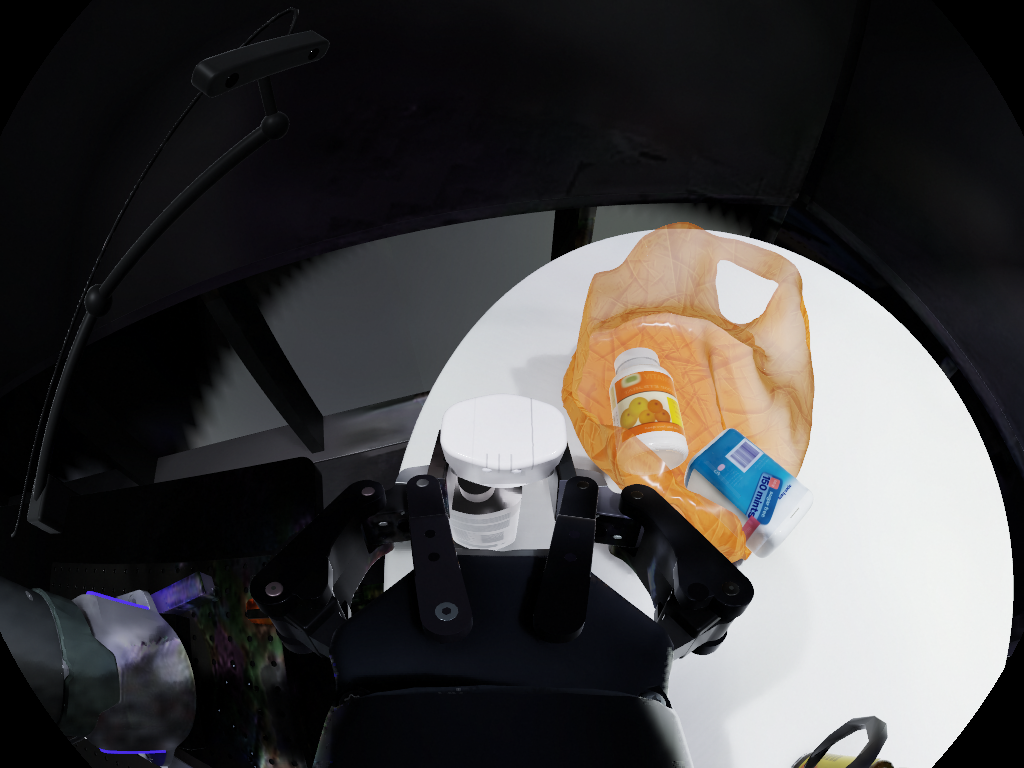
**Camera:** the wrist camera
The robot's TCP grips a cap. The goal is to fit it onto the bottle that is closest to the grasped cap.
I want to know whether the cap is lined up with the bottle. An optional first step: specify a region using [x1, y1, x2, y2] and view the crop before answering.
[430, 380, 620, 570]
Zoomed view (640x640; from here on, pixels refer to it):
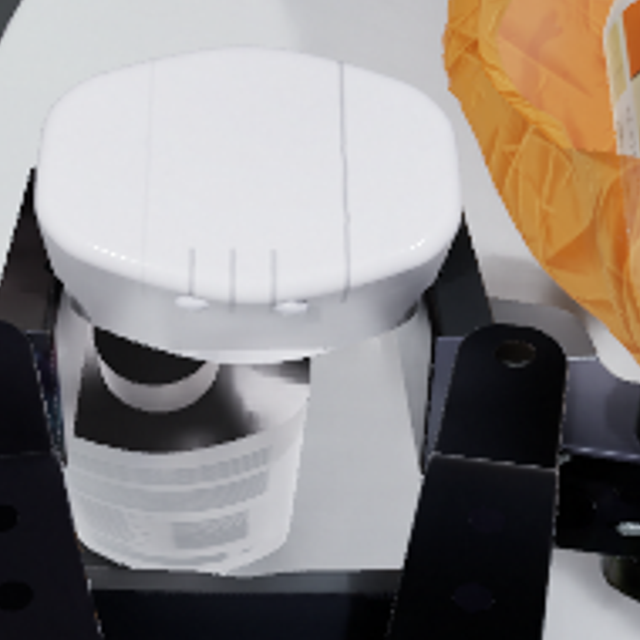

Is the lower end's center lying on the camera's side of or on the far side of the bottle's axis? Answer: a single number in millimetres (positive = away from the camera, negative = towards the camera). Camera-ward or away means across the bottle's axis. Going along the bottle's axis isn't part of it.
-3

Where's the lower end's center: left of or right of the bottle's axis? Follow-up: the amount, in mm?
Right, 12 mm

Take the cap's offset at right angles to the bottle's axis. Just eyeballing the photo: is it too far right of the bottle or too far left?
It's too far right.
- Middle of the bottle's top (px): [155, 326]
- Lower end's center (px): [244, 243]
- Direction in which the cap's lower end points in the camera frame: [-0.05, 0.56, 0.83]
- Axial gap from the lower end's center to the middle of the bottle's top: 31 mm
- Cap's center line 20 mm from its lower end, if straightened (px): [246, 162]
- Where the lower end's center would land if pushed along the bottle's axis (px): [242, 338]
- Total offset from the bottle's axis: 13 mm
